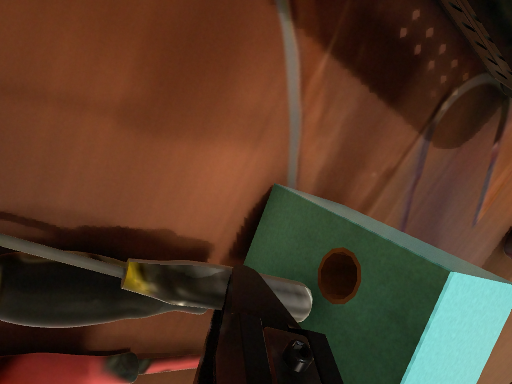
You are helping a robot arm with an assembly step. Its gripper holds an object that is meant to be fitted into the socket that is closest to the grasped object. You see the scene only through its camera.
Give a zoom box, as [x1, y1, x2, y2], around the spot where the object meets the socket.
[170, 164, 390, 384]
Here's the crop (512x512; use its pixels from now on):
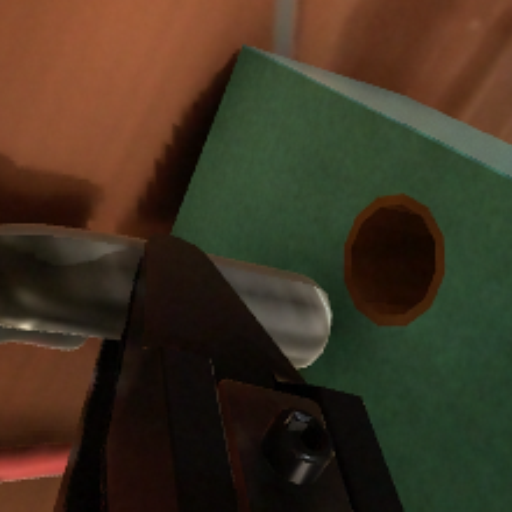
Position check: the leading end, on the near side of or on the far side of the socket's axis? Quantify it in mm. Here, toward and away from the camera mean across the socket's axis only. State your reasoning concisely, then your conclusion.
Leading end at [314, 325], socket at [391, 259]
Gap along the axis ≈ 8.3 mm
Pushed straight in, it lands at [356, 329]
Its miss has a component of 30.2 px to the far side
Scale that way ≈ 5.54 px/mm
Offset = 30.2 / 5.54 = 5.5 mm
Answer: 5.5 mm to the far side
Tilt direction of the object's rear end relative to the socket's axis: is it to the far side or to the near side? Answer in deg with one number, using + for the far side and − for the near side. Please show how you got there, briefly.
If it were straight, the object would be seen about 45° from end-on
It's seen about 57° from end-on
Its rear end leans 57 - 45 = 12° to the far side, so its leading end points to the near side
Answer: 12
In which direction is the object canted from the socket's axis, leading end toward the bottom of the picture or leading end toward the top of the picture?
Down
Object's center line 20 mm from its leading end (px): [182, 299]
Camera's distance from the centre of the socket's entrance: 13.0 cm
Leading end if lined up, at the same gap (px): [349, 252]
